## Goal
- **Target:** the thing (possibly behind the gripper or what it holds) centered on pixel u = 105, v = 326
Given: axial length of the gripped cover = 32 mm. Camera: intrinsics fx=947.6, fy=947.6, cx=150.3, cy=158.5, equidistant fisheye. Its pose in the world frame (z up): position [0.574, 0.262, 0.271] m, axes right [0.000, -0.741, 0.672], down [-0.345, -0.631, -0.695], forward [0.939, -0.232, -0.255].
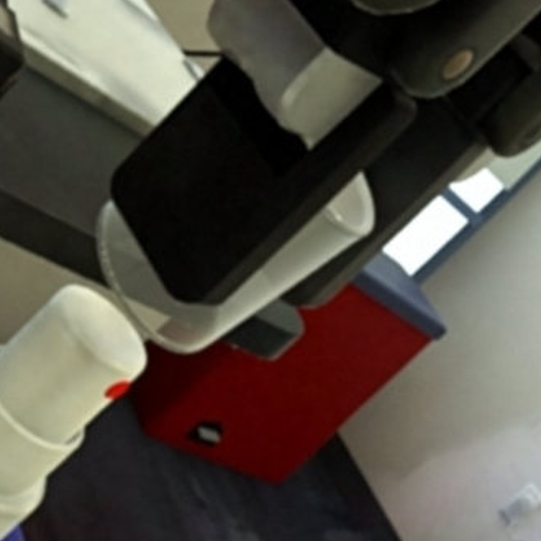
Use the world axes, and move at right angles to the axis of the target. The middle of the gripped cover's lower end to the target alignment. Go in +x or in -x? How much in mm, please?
+x, 2 mm

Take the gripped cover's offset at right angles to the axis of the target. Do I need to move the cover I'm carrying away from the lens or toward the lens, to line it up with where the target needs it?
I need to move it away from the lens.

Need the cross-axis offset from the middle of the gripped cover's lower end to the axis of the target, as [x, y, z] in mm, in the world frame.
[1.6, -0.9, 0.0]

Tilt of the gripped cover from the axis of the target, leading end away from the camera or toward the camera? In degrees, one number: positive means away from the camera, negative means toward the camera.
+14.3

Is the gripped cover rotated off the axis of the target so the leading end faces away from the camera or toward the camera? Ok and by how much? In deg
away, 14.3 degrees

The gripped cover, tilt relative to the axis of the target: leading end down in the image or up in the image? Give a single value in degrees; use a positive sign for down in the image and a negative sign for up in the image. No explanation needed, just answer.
-12.3

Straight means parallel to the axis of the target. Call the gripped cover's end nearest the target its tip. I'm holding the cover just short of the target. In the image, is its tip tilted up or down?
Up

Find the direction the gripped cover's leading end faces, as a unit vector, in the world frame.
[0.30, 0.12, -0.95]

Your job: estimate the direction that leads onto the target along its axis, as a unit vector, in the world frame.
[0.00, 0.00, -1.00]
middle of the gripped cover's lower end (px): (159, 271)
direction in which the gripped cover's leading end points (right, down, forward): [-0.73, 0.48, 0.49]
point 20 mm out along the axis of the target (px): (195, 238)
